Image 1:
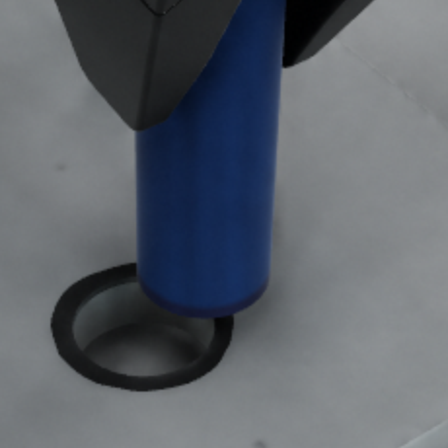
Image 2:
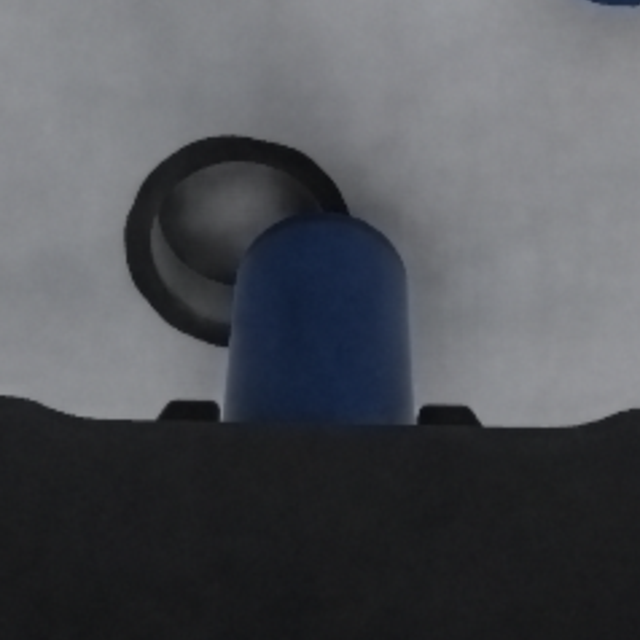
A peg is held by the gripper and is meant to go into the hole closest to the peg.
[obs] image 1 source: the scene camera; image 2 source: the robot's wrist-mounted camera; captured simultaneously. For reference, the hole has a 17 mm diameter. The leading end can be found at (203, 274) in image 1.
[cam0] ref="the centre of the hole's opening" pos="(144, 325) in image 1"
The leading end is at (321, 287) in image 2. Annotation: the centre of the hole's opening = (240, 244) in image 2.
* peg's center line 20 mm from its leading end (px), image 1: (206, 147)
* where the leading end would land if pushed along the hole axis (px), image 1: (203, 305)
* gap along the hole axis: 5 mm
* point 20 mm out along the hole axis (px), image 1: (141, 200)
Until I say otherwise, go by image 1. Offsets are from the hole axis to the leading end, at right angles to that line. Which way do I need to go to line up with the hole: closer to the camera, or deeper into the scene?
Closer to the camera.
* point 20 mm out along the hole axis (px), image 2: (230, 347)
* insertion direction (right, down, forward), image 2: [-0.02, -0.29, 0.96]
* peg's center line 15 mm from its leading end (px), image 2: (319, 369)
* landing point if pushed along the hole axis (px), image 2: (322, 261)
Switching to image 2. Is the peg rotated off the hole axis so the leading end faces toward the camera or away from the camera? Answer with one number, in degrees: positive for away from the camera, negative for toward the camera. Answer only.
-0.8
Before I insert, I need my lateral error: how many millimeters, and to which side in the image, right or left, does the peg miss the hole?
8 mm, right
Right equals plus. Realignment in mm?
-8 mm
